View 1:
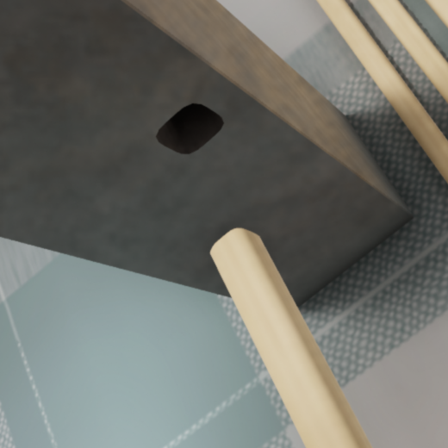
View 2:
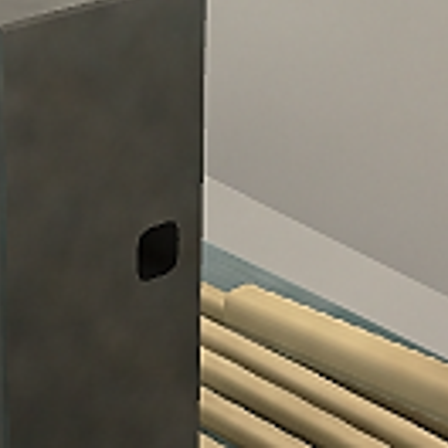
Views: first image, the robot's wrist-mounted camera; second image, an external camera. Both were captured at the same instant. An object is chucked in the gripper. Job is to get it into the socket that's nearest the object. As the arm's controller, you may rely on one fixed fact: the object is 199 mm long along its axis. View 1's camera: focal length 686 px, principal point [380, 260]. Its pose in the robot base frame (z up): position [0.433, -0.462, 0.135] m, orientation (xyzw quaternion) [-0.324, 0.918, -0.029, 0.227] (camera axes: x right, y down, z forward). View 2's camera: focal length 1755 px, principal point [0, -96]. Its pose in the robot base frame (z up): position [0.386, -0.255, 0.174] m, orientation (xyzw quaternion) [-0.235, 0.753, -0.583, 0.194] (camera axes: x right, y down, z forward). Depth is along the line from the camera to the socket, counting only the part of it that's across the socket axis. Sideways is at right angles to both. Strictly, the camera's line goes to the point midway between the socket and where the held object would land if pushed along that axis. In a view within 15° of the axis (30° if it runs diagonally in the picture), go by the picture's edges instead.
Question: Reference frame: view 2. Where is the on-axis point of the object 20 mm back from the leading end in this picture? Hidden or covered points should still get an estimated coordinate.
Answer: [355, 355]

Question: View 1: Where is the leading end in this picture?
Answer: [233, 242]

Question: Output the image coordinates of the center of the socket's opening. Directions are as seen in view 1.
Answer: [190, 129]

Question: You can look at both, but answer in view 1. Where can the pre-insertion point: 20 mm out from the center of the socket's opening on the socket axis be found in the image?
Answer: [253, 243]

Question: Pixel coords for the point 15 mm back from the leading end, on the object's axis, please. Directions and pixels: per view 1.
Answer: [283, 339]

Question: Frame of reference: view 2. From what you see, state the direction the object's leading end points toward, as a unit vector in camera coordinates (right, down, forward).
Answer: [-0.63, -0.13, 0.77]

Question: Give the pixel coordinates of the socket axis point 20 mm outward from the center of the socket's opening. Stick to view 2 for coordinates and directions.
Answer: [263, 301]

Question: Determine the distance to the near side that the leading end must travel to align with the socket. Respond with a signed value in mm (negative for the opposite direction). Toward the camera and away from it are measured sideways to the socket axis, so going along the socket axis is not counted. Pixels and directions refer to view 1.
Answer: 2

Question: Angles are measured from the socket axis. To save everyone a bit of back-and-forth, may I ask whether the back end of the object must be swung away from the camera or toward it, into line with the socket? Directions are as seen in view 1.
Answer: Away

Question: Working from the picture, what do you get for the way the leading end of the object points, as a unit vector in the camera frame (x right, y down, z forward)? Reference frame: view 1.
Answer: [-0.48, -0.76, 0.44]

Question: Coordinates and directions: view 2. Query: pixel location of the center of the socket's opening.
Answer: [158, 251]

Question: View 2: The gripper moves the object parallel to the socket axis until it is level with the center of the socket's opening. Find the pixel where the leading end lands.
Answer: [144, 260]

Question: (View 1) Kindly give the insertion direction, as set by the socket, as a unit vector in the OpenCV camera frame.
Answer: [-0.49, -0.78, 0.39]

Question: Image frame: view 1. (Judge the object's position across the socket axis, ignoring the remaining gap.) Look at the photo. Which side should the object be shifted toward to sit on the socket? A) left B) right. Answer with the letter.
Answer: B

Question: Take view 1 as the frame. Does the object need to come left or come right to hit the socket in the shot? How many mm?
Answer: Right, 2 mm

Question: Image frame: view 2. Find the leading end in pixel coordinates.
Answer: [236, 305]

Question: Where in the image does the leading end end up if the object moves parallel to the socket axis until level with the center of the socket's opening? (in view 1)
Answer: [180, 143]
